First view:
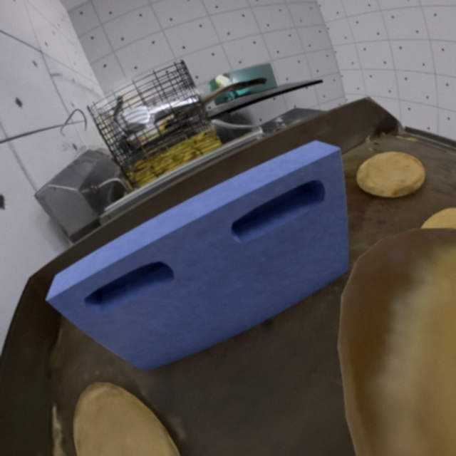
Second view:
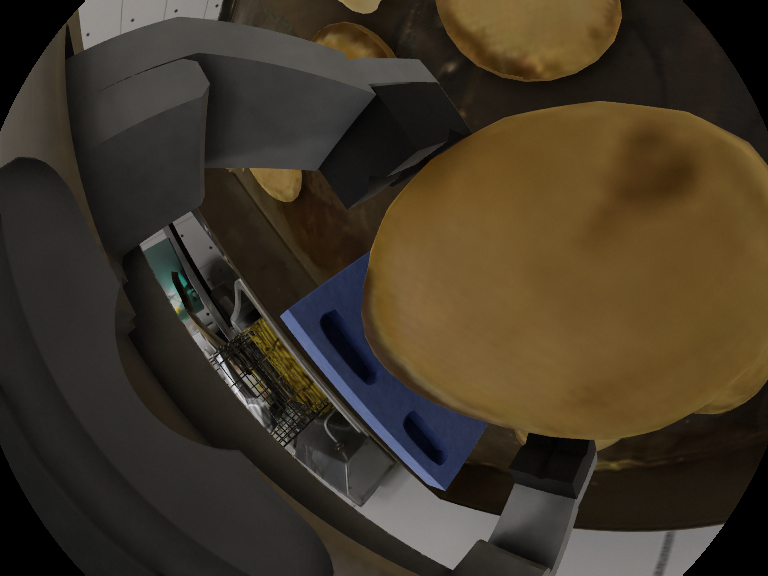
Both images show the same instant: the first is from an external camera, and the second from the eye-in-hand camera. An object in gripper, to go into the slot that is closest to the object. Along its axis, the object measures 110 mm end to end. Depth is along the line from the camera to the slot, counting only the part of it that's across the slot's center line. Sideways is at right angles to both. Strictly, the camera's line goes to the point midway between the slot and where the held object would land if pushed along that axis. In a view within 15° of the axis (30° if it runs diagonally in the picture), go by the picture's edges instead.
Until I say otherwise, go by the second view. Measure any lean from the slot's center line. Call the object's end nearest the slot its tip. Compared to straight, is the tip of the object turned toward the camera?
No
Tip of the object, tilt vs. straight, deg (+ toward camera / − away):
-4.9°
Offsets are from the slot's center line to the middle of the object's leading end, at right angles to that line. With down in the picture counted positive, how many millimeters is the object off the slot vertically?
5.8 mm
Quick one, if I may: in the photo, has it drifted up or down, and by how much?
Down, 5.8 mm
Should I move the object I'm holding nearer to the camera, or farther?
I should move it farther.
